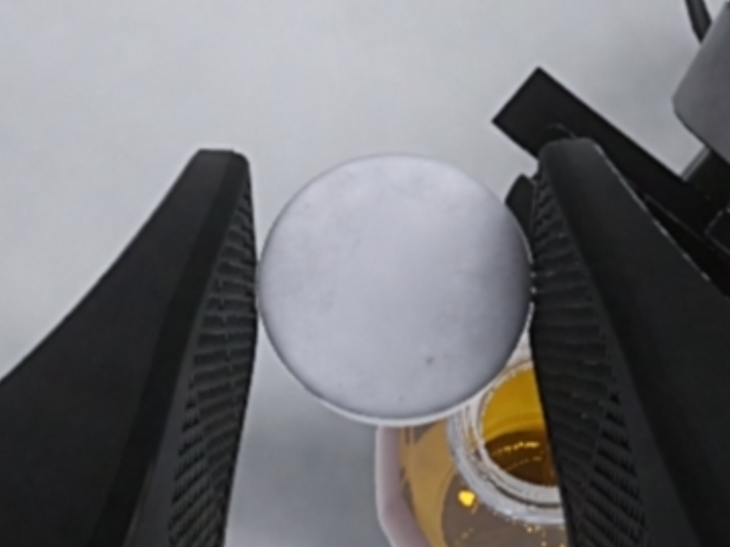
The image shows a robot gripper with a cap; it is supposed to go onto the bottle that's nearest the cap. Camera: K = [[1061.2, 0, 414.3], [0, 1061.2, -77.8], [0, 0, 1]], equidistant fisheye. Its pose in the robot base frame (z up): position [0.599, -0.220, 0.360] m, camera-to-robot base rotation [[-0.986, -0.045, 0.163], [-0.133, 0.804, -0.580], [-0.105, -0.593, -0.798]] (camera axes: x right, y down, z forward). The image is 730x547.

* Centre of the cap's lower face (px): (396, 300)
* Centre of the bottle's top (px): (552, 407)
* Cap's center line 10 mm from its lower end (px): (394, 285)
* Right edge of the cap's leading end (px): (524, 298)
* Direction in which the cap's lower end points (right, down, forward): [0.00, 0.50, 0.86]

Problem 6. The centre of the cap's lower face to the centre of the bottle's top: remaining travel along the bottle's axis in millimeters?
Unclear when looking along the axis: probably 9 to 25 mm. A side view would help.
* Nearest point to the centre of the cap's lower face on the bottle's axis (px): (554, 380)
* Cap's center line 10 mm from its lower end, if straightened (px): (385, 275)
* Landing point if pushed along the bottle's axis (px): (412, 337)

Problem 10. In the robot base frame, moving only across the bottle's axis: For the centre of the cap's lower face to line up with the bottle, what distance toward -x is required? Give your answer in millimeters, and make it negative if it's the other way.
19

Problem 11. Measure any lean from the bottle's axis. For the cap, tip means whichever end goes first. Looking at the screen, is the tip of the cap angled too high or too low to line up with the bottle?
Too high

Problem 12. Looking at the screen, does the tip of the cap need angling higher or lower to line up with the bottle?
Lower

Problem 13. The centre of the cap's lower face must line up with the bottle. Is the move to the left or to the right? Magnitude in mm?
18 mm right

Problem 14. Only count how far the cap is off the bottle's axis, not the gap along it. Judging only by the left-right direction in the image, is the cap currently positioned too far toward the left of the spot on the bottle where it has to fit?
Yes

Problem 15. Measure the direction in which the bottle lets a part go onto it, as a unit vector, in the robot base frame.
[0.00, 0.00, -1.00]

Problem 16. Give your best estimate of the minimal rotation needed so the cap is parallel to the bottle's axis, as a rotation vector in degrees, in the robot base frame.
[5, 7, 0]

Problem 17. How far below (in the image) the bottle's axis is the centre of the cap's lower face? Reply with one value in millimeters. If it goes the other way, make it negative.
-10

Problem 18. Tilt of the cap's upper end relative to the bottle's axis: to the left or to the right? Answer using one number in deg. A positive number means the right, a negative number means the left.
6

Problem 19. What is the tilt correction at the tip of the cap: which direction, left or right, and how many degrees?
Right, 6°
